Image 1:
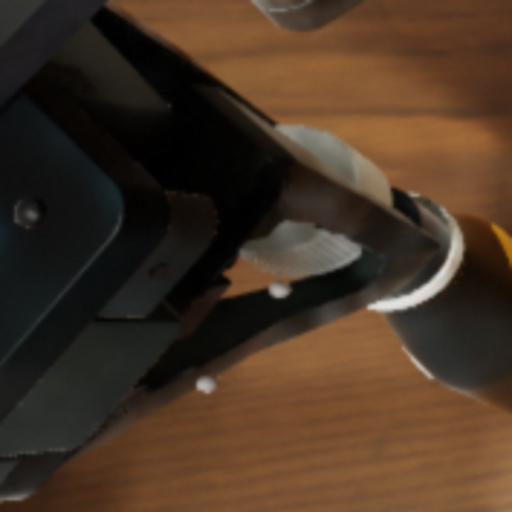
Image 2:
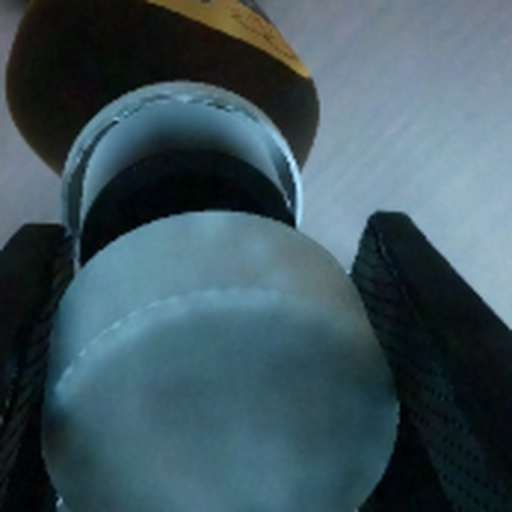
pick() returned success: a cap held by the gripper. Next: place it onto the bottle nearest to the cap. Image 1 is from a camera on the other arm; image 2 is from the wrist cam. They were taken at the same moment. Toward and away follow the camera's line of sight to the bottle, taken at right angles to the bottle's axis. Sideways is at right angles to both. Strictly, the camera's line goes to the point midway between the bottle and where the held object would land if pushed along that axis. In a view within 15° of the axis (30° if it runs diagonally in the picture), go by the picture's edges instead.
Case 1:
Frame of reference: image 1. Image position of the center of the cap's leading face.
[313, 211]

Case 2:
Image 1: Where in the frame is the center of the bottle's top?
[361, 229]

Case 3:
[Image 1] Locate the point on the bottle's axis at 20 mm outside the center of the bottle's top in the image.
[313, 197]

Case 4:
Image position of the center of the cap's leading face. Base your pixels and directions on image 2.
[211, 355]

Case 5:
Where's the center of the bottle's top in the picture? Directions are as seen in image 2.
[190, 254]

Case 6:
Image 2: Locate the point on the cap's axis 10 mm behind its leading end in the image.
[220, 418]

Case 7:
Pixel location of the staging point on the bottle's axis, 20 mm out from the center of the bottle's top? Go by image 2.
[205, 350]

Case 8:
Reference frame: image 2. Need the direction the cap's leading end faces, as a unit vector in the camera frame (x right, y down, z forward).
[-0.10, -0.49, 0.87]

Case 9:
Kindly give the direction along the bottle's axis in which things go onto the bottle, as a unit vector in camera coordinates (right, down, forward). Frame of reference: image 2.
[-0.11, -0.48, 0.87]

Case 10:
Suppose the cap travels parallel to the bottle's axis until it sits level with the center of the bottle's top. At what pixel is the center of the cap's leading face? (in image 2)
[197, 272]

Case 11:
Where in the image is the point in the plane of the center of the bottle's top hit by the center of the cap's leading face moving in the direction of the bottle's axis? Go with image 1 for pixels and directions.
[354, 238]

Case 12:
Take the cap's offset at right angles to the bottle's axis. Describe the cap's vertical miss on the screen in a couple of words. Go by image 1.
Too far down

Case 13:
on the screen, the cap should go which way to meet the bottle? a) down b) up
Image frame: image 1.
b

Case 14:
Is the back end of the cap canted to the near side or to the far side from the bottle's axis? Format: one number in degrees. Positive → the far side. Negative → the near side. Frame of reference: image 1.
1

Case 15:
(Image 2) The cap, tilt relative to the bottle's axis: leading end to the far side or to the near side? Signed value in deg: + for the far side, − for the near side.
0

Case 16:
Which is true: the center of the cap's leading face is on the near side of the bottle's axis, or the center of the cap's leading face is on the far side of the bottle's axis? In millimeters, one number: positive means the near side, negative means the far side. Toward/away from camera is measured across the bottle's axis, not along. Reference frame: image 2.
-2.4

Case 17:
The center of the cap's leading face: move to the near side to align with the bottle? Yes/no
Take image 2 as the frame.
yes
